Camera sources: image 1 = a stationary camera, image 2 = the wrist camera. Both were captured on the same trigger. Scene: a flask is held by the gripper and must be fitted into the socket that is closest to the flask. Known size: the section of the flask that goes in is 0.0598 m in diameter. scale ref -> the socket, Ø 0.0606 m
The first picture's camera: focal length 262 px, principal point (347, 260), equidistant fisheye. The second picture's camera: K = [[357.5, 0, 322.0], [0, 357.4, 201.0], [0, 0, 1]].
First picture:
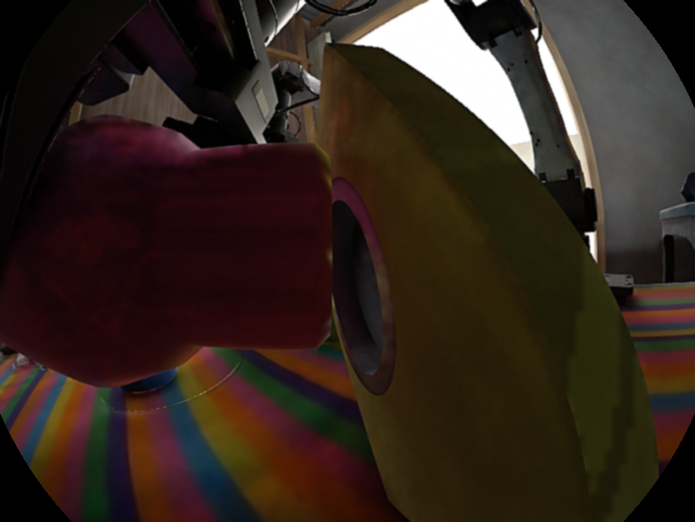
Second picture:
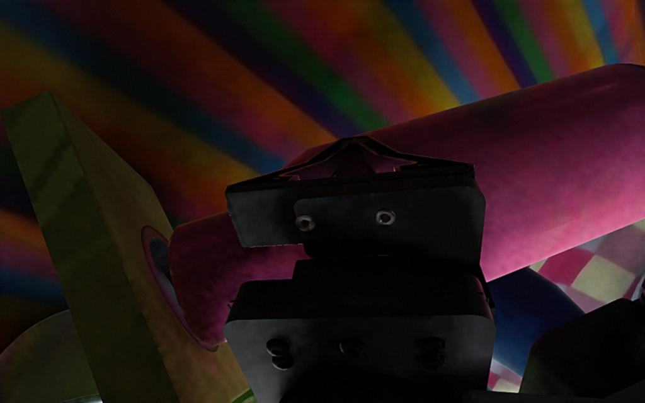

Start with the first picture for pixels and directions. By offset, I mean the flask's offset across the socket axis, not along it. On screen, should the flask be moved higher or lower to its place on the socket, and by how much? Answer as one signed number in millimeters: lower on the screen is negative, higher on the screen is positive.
-14 mm
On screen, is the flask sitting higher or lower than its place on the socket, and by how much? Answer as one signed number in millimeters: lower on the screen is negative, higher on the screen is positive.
+14 mm
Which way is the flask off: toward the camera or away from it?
Toward the camera, 12 mm.
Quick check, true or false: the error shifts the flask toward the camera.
True
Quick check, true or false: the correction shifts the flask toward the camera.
False
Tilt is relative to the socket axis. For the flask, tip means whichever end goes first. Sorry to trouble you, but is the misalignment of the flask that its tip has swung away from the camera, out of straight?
No
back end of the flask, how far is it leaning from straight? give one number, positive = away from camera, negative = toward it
+8.1°
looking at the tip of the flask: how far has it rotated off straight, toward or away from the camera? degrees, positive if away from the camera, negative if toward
-8.1°
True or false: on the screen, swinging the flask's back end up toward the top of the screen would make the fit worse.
True
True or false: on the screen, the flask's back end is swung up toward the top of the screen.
True
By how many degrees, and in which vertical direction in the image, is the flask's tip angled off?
9.0° down
